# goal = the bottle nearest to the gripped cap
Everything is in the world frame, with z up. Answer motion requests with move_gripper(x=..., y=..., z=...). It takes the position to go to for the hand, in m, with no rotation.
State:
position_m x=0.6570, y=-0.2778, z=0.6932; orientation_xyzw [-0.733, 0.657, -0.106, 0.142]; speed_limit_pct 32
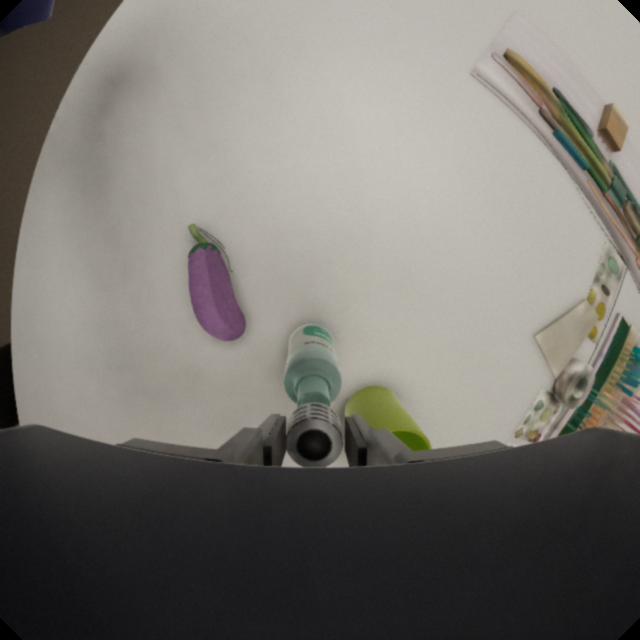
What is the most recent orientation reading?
[-0.733, 0.657, -0.106, 0.142]
